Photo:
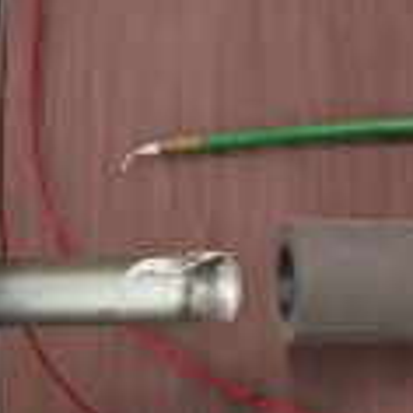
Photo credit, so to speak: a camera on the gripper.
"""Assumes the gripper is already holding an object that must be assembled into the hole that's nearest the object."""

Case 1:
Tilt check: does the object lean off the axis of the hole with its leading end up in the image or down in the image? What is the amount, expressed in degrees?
0°

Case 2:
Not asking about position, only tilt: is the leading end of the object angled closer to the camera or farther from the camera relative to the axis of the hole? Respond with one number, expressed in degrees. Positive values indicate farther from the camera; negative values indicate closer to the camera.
1

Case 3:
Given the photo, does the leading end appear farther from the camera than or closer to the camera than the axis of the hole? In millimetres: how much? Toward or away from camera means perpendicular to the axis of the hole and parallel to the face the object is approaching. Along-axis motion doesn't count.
Hard to tell from this view: somewhere between 19.0 mm closer and 2.0 mm farther. A closer look or another angle would help.

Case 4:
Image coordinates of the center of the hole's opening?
(284, 281)

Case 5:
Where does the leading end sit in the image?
(236, 287)

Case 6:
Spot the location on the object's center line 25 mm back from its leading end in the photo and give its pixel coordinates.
(155, 289)

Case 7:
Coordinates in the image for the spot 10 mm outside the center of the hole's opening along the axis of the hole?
(255, 281)

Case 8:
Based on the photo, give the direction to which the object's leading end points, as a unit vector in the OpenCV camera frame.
[0.99, -0.02, 0.14]

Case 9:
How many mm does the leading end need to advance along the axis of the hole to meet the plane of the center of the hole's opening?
18.1 mm

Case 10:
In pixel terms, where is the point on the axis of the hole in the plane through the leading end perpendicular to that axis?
(230, 281)

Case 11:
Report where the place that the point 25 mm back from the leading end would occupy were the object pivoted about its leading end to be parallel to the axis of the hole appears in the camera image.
(155, 288)

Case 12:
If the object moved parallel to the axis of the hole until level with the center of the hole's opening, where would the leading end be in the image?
(292, 287)
